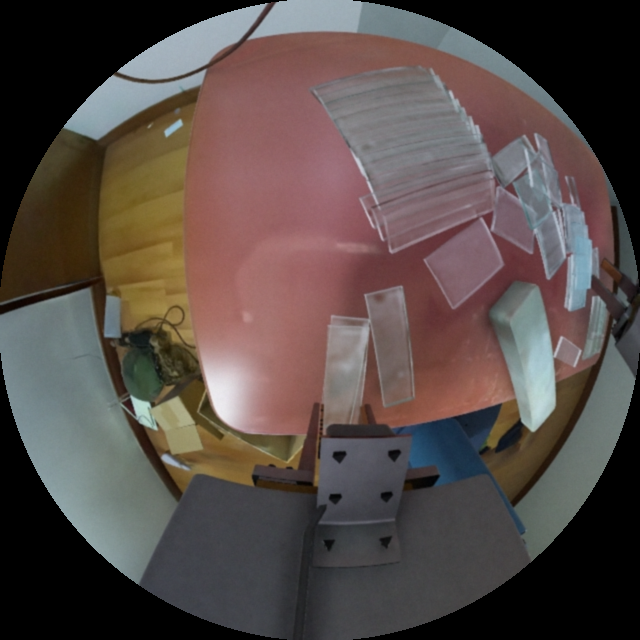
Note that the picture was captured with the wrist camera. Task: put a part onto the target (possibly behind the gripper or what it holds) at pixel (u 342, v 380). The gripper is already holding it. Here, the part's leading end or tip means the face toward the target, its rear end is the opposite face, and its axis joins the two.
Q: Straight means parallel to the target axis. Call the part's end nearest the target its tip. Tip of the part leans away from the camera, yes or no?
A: Yes
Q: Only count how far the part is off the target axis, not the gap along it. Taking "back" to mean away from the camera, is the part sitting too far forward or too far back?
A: too far back
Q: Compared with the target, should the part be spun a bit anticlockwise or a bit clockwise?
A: clockwise
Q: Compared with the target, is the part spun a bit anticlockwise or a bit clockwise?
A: anticlockwise
